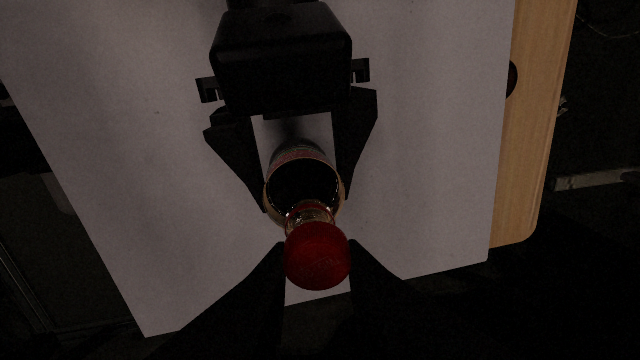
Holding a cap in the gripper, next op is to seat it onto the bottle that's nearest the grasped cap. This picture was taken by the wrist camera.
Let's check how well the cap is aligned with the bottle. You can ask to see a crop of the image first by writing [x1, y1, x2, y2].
[250, 130, 410, 290]
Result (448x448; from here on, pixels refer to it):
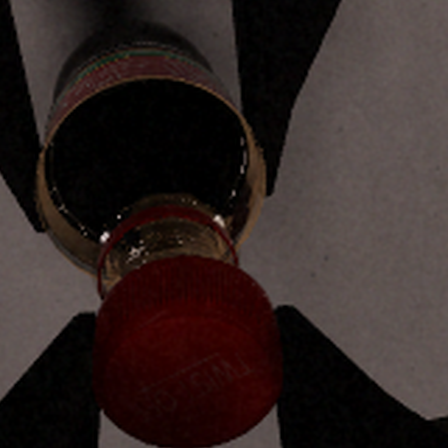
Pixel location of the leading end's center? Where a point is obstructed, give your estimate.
(186,329)
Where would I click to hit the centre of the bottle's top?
(174,309)
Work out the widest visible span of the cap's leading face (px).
181 px
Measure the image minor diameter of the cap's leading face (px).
144 px
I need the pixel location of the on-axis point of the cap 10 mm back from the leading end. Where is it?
(188,372)
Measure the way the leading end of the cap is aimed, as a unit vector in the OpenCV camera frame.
[-0.04, -0.41, 0.91]
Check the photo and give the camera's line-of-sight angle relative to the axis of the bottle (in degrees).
34 degrees
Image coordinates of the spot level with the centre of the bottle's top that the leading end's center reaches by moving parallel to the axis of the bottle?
(174,270)
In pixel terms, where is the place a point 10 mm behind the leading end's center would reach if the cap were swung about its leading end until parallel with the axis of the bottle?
(194,368)
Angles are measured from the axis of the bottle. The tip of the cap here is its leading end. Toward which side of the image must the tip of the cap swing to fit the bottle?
Left
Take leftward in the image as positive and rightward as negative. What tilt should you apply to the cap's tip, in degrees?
6°
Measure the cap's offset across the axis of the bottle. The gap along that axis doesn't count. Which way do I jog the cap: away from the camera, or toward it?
away
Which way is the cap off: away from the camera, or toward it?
toward
